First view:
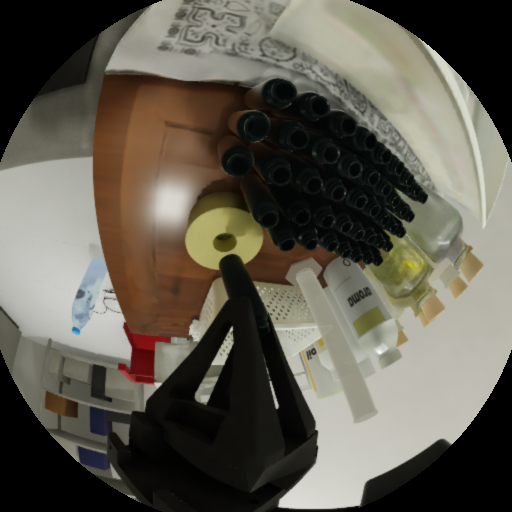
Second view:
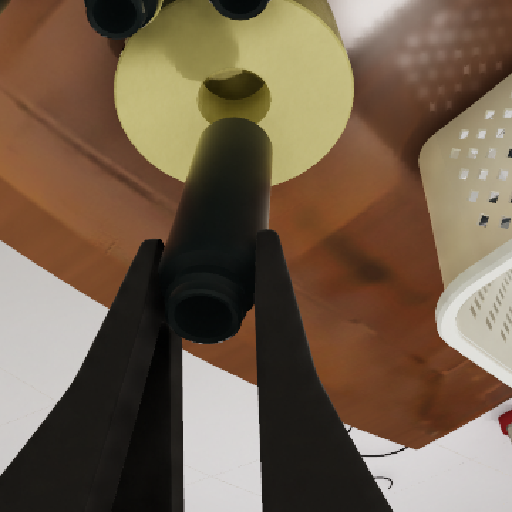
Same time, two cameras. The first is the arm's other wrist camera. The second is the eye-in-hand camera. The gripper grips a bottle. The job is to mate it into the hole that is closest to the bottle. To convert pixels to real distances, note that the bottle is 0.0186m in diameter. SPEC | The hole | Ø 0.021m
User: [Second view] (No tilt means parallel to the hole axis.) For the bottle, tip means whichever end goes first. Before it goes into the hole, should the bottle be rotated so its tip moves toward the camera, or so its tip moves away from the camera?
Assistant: It should be rotated so its tip moves toward the camera.
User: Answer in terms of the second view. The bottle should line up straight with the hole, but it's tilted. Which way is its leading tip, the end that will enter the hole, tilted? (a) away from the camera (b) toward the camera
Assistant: a
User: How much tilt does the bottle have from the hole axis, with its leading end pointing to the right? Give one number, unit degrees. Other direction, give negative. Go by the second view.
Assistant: 4.7
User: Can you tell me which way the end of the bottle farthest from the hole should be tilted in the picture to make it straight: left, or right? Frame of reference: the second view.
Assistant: Right
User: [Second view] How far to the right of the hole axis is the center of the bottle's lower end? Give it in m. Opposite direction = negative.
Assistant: 0.0002
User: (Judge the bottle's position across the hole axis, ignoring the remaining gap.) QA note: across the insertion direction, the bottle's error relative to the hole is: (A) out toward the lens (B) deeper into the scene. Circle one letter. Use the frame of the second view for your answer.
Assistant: A
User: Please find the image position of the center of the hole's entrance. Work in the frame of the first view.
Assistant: [224, 242]
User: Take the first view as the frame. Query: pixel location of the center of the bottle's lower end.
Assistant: [230, 263]
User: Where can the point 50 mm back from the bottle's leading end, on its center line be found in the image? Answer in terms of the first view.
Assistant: [250, 314]
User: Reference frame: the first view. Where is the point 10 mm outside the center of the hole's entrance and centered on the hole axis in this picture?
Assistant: [226, 250]
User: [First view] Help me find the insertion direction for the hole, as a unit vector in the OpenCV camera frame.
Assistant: [-0.21, -0.67, 0.71]
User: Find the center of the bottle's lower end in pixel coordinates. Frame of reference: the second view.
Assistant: [234, 150]
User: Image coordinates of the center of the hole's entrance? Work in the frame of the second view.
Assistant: [233, 100]
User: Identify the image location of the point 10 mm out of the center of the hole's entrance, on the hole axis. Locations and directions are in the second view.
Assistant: [234, 119]
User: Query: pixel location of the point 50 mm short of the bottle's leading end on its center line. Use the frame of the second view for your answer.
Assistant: [212, 270]
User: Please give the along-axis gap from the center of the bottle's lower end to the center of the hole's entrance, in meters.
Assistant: 0.0267 m
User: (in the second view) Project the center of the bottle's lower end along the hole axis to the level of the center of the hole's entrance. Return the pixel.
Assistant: [234, 94]
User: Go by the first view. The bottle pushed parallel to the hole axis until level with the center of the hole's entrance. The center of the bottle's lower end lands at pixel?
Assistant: [227, 242]
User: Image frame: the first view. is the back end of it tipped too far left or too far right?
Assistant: right
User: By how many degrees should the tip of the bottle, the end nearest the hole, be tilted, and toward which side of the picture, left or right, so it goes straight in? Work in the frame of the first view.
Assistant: 7.3° to the right
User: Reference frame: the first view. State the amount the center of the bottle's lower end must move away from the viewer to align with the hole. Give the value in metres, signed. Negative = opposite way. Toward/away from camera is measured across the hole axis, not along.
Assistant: 0.0005
